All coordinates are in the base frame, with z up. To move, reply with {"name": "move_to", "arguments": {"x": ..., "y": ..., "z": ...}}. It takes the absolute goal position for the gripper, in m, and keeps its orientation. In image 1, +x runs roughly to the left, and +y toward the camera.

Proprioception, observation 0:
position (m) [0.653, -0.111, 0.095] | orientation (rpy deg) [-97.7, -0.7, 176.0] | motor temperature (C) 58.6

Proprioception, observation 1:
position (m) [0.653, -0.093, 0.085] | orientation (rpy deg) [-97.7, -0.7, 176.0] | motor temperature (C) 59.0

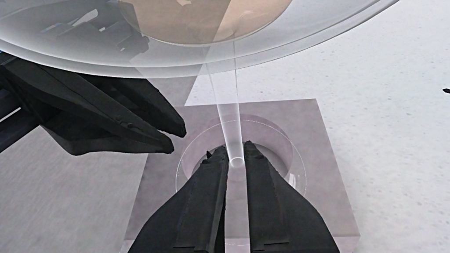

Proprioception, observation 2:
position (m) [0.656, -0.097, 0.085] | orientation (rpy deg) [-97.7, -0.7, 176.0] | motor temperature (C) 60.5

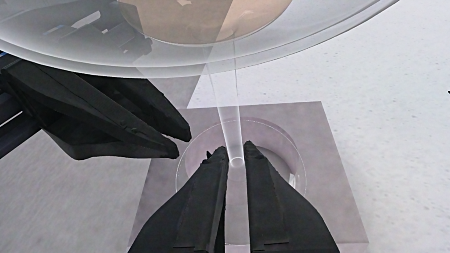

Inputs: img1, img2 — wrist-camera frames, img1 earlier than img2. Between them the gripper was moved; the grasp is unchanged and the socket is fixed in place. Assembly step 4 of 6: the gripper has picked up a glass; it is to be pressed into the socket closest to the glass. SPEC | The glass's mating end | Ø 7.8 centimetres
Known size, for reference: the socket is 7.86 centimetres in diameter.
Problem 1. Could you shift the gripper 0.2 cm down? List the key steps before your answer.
Now at [0.656, -0.097, 0.085]
Move by [0.000, 0.000, -0.002]
x: 0.656 + 0.000 = 0.656
y: -0.097 + 0.000 = -0.097
z: 0.085 - 0.002 = 0.083
So: {"name": "move_to", "arguments": {"x": 0.656, "y": -0.097, "z": 0.083}}
